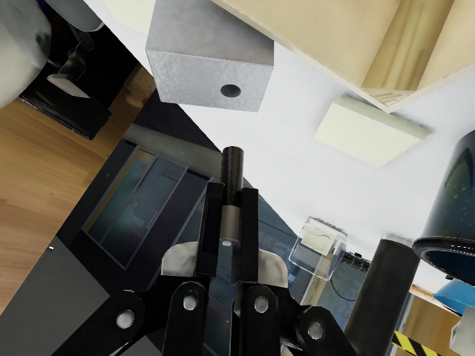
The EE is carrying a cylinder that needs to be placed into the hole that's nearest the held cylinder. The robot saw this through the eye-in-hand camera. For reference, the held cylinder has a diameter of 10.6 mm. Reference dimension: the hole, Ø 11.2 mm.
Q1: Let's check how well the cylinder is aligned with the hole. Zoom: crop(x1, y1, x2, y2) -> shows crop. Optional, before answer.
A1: crop(110, 60, 310, 260)
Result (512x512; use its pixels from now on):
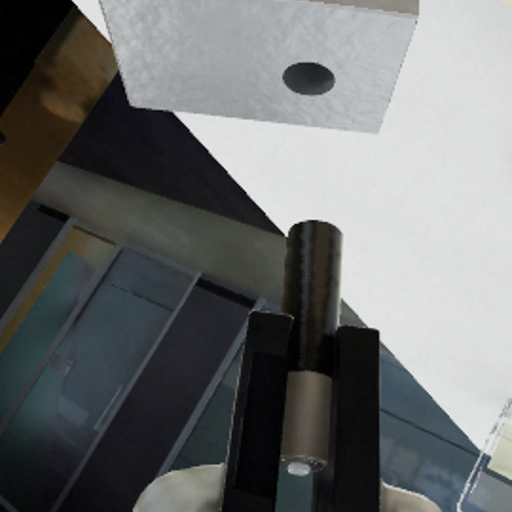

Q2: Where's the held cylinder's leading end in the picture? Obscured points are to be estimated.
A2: (315, 234)

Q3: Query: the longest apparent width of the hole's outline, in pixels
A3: 53 px

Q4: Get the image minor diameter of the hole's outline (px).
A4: 34 px

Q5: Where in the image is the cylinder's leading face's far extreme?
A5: (314, 249)

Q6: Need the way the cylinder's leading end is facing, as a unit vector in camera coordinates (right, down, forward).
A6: [0.05, -0.89, 0.45]

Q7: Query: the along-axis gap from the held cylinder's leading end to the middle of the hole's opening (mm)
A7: 37.5 mm

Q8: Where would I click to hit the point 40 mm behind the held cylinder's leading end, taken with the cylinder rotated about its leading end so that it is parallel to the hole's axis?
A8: (301, 449)

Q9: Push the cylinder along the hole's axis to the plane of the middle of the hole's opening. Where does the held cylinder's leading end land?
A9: (326, 69)

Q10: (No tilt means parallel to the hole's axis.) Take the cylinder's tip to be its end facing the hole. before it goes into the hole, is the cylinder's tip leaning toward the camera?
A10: no

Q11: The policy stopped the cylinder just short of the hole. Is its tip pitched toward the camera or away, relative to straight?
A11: Its tip is pitched away from the camera.

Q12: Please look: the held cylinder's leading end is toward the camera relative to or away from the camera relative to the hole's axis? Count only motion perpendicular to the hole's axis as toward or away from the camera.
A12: toward

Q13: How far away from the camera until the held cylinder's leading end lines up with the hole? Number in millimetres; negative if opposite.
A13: 3.7

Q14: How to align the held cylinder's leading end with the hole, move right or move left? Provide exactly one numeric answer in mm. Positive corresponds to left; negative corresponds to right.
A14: 3.6

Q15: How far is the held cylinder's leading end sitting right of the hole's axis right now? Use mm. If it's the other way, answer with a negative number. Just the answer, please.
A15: 3.6
